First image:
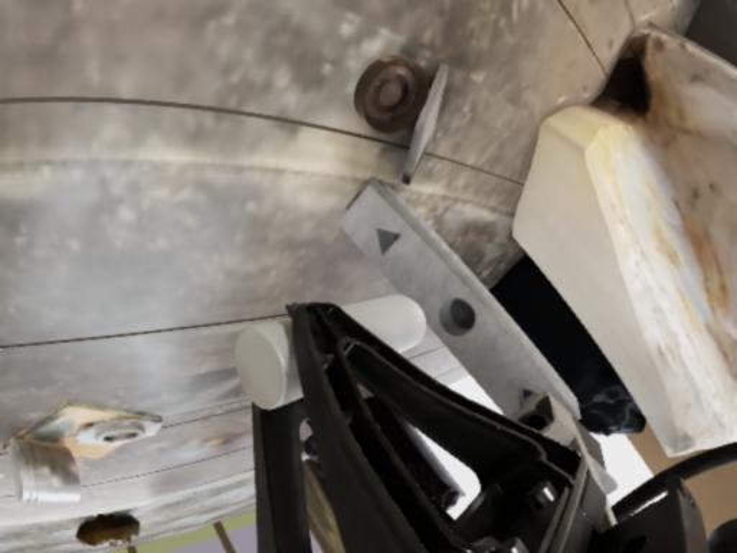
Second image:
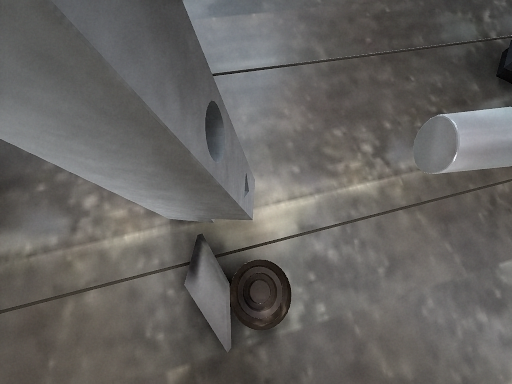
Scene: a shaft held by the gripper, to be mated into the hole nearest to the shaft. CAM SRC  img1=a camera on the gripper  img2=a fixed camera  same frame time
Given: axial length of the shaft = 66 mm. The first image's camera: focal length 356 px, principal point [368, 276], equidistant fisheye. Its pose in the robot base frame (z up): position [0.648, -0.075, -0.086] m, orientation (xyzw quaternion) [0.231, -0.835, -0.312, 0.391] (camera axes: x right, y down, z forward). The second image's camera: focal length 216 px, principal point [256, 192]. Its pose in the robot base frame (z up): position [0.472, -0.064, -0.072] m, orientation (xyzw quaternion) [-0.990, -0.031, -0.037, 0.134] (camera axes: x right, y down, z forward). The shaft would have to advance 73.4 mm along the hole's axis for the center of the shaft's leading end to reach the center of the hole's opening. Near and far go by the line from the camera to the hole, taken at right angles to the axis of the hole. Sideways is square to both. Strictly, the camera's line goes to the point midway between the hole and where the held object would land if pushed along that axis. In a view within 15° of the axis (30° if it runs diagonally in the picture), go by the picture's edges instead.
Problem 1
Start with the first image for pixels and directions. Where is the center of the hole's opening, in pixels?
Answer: [456, 316]
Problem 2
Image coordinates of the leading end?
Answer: [402, 321]
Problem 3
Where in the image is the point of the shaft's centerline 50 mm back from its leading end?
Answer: [308, 351]
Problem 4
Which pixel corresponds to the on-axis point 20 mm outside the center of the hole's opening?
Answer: [447, 321]
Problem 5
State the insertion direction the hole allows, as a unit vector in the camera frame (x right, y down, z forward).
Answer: [0.47, -0.01, 0.88]
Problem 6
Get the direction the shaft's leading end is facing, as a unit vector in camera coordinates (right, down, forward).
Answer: [0.55, -0.05, 0.83]
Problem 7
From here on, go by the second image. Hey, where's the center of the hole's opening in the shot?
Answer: [216, 133]
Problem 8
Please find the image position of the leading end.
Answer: [431, 146]
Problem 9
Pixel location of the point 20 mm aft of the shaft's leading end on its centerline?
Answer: [495, 140]
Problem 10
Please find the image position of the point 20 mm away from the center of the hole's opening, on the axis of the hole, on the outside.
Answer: [272, 132]
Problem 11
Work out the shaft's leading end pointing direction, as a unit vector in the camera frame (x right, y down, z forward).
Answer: [-0.99, 0.07, 0.07]
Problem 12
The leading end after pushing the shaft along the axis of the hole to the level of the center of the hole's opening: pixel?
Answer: [221, 149]
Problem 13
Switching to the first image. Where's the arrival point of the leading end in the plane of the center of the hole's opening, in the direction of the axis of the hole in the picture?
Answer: [451, 304]
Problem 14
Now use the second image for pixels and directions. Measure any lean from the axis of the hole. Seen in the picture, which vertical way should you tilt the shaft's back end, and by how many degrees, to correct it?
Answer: Down, 4°
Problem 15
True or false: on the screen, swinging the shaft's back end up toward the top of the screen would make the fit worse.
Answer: True
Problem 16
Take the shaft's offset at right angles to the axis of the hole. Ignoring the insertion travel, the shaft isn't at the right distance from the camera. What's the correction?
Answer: Bring it closer to the camera.
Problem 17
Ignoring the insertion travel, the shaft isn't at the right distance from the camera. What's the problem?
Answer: It's too far from the camera.
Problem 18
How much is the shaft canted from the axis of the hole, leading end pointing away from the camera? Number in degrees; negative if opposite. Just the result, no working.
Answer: -5
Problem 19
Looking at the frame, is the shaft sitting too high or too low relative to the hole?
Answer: Too low
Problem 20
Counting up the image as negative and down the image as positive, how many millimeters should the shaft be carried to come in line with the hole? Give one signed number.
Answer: -5.6 mm
